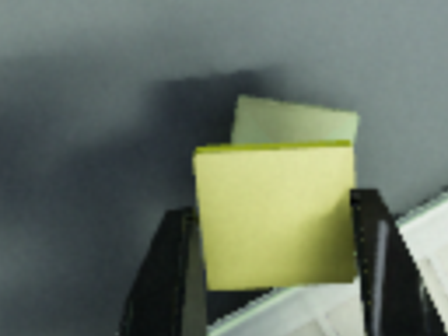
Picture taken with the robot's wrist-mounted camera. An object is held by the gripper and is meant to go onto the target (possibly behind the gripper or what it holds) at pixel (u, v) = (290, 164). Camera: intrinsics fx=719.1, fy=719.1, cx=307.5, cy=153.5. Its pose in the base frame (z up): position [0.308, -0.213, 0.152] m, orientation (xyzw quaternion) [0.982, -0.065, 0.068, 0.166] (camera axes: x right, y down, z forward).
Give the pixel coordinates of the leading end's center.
(278, 213)

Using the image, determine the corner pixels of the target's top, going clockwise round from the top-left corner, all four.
(238, 97), (360, 114), (337, 225), (221, 214)

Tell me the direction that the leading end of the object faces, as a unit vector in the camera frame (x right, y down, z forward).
[-0.02, -0.38, 0.92]

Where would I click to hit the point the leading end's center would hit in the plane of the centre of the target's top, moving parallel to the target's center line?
(260, 154)

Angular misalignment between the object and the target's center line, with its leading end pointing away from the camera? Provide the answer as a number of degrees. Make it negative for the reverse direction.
-1

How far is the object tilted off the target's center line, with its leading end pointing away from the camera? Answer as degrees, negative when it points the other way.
-1

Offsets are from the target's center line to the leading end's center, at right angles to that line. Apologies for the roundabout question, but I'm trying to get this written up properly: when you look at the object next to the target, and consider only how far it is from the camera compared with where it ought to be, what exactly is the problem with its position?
It's too close to the camera

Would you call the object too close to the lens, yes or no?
Yes

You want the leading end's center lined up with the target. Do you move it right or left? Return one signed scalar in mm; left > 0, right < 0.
-5

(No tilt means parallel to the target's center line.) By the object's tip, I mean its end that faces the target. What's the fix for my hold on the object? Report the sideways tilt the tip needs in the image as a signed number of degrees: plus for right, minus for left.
-8°

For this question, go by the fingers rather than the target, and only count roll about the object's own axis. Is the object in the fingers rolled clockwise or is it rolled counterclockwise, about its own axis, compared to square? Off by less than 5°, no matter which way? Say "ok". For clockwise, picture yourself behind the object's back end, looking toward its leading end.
ok

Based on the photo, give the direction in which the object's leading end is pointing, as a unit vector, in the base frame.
[0.14, 0.05, -0.99]

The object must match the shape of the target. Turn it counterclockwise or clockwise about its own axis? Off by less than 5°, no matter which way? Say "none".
Clockwise

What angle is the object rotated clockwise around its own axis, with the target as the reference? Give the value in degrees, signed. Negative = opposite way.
-13

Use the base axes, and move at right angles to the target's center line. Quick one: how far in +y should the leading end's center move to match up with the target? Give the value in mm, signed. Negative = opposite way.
-3

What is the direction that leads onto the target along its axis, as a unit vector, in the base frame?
[0.00, 0.00, -1.00]
